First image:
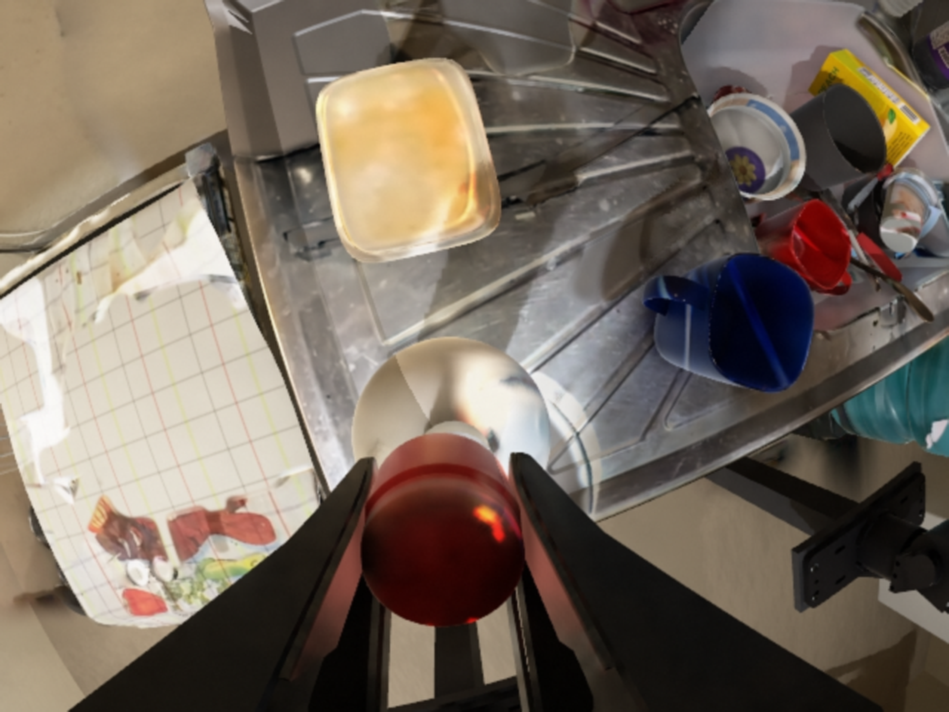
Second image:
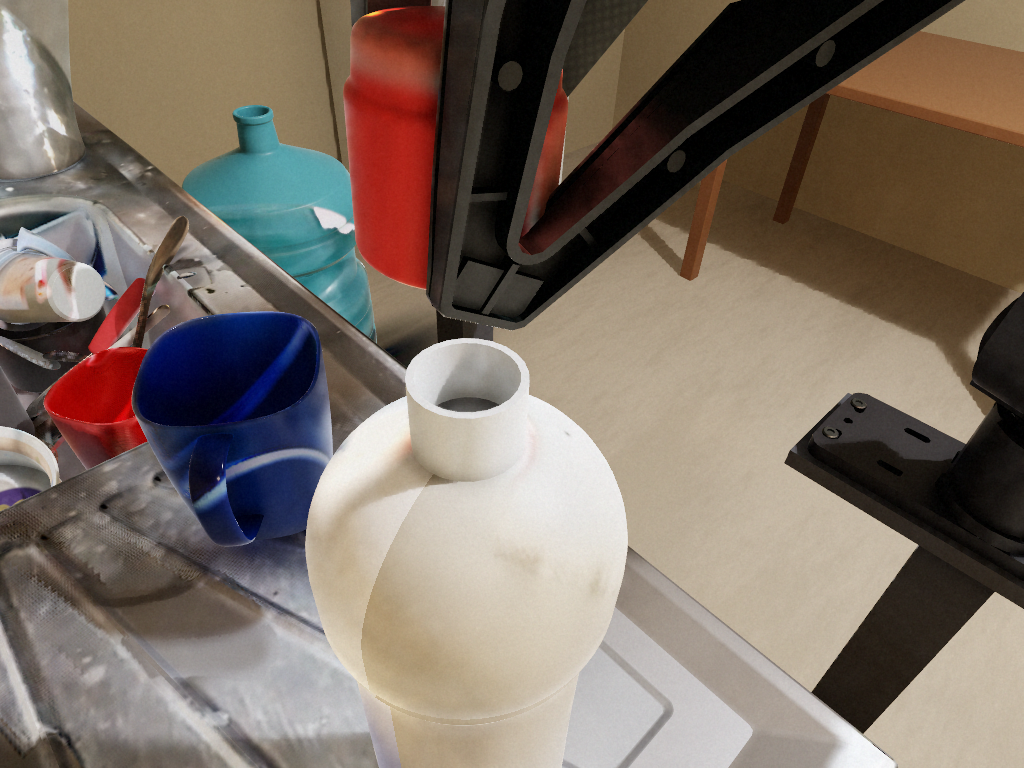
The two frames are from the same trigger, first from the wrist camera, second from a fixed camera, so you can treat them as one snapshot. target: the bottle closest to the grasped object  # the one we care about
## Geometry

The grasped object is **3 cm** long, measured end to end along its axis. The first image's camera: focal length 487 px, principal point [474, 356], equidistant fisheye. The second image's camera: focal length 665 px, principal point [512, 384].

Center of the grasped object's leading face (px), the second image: [454, 247]
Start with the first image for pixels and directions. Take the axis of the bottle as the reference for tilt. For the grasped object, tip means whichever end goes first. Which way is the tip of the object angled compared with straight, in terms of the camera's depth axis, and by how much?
Toward the camera, 2.6°
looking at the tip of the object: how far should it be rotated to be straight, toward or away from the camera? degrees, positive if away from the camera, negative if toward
+2.6°
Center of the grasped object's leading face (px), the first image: [441, 496]
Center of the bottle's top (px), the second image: [467, 375]
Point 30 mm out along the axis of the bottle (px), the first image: [458, 512]
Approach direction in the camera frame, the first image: [-0.06, -0.04, 1.00]
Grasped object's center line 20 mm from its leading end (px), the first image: [442, 538]
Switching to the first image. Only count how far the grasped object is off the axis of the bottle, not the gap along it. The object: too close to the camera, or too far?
Too close
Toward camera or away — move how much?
3.3 mm away from the camera.
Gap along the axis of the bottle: 28.4 mm
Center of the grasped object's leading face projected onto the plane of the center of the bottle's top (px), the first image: [441, 461]
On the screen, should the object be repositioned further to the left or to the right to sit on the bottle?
It should be repositioned further to the right.
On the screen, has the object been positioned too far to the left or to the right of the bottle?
It has been positioned too far to the left.
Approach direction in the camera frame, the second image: [-0.03, 0.75, 0.66]
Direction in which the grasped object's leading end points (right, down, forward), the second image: [-0.07, 0.77, 0.63]
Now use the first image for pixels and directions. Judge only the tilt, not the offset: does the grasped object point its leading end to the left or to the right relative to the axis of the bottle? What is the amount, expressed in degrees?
0.3 deg left
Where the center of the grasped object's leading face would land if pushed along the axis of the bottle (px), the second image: [458, 391]
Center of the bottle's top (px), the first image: [454, 472]
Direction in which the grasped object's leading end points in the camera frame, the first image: [-0.07, -0.09, 0.99]
